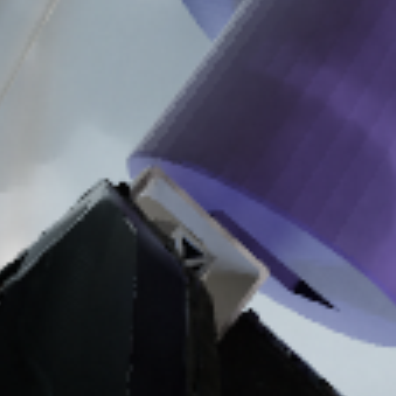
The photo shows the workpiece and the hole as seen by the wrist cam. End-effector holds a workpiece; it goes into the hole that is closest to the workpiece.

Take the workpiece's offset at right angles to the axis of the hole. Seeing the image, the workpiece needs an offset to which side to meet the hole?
The right
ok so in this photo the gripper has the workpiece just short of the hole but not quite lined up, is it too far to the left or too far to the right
too far to the left
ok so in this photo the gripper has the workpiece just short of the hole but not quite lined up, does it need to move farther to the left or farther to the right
farther to the right
